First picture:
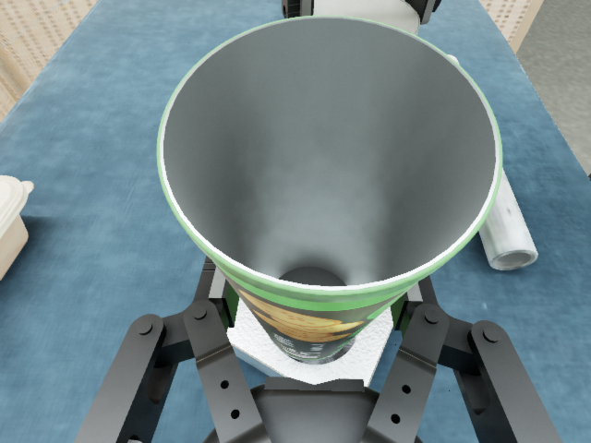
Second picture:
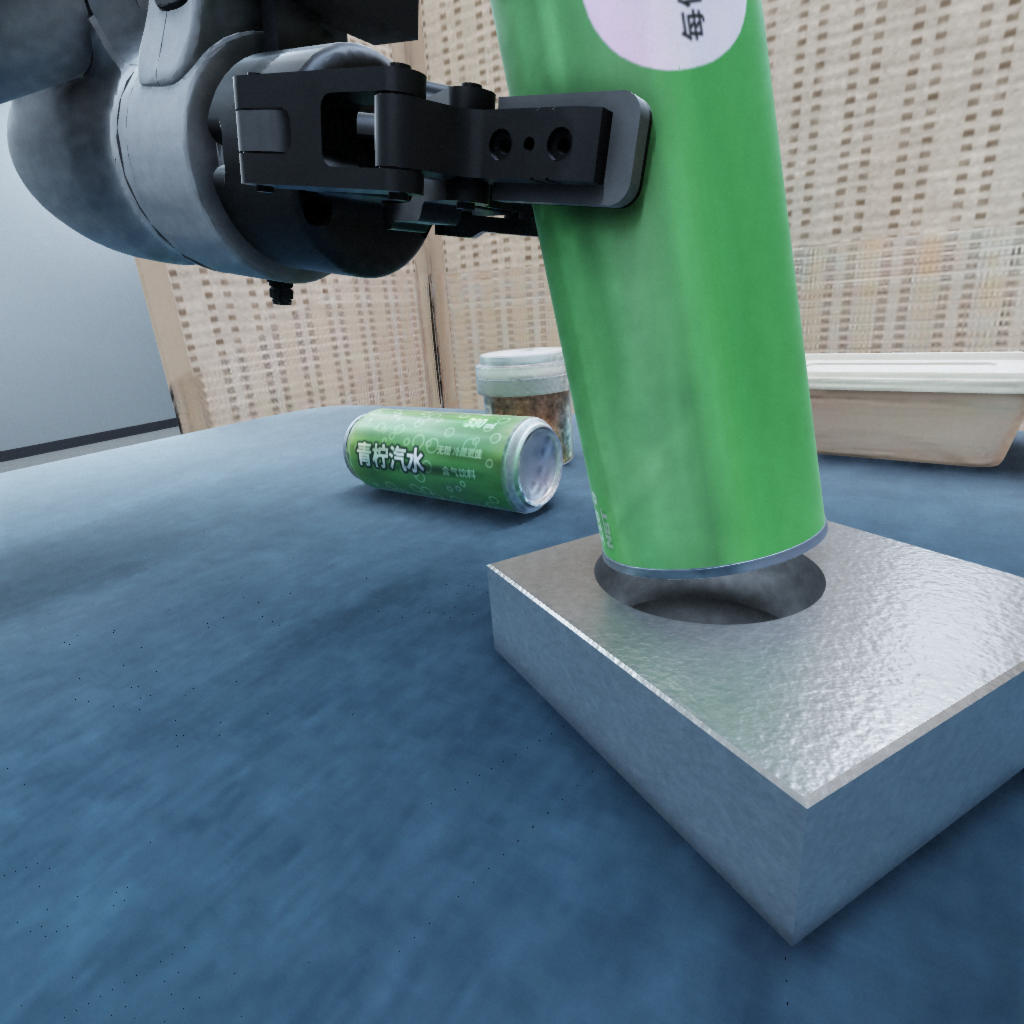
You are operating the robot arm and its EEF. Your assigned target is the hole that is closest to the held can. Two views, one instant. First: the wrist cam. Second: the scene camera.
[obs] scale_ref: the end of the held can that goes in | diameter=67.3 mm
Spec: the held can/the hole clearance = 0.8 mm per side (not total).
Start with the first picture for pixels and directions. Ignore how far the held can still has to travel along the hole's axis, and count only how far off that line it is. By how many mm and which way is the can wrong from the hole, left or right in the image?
3.6 mm left
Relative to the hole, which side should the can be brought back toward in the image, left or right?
Right
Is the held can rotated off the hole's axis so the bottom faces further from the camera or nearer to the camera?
Further
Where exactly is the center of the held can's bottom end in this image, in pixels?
[309, 311]
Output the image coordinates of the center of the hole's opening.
[314, 316]
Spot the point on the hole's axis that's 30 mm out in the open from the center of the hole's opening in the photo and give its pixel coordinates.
[315, 300]
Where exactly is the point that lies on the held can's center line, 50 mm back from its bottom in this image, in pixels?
[311, 296]
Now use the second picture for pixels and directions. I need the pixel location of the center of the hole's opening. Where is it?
[703, 569]
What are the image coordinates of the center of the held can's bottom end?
[708, 538]
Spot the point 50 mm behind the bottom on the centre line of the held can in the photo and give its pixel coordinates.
[682, 381]
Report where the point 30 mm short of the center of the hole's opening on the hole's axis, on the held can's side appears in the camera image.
[706, 478]
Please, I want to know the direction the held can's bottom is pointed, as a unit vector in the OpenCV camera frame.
[0.23, 0.95, 0.21]
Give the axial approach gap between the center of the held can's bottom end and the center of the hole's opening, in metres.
0.0092 m
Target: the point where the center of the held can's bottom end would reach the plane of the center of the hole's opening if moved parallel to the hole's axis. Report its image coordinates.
[707, 565]
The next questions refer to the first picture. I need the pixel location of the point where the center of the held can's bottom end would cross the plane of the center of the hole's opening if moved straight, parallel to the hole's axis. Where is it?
[309, 315]
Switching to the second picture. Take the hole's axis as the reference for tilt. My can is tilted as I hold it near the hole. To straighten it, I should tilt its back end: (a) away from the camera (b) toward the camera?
b
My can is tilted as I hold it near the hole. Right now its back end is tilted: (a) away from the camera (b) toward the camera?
a
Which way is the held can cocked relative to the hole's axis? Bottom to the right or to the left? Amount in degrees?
Right, 10°
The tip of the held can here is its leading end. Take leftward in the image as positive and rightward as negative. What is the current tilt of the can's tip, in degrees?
-10°
